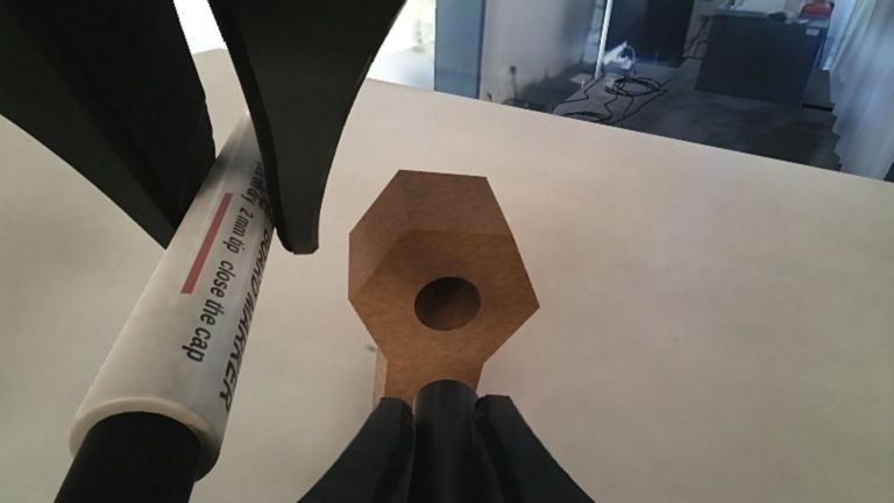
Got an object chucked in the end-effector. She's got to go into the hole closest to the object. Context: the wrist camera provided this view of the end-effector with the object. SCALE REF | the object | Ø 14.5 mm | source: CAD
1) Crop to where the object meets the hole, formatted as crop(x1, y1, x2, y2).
crop(320, 133, 690, 503)
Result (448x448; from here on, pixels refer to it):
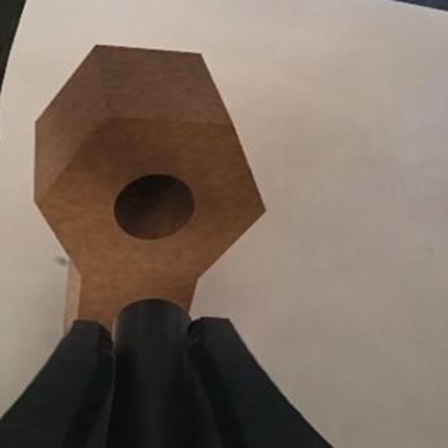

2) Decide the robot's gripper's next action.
Swing the object's tail end 9° to the right, pivoting on its leading end. Move the object 5 mm to the right and 8 mm nearer to the camera. Then push it straight in.

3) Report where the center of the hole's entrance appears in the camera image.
(154, 208)

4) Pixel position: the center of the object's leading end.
(153, 326)

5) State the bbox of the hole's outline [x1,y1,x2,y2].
[113, 174, 194, 239]

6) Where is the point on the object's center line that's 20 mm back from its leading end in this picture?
(151, 423)

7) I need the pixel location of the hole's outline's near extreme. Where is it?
(148, 175)

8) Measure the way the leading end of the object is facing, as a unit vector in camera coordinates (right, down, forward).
[0.01, -0.53, 0.85]

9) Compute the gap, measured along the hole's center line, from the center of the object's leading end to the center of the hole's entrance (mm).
24 mm

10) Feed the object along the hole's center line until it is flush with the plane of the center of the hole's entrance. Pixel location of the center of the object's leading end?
(137, 241)

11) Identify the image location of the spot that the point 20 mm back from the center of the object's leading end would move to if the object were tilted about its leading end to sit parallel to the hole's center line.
(170, 421)

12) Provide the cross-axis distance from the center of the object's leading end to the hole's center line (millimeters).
9 mm
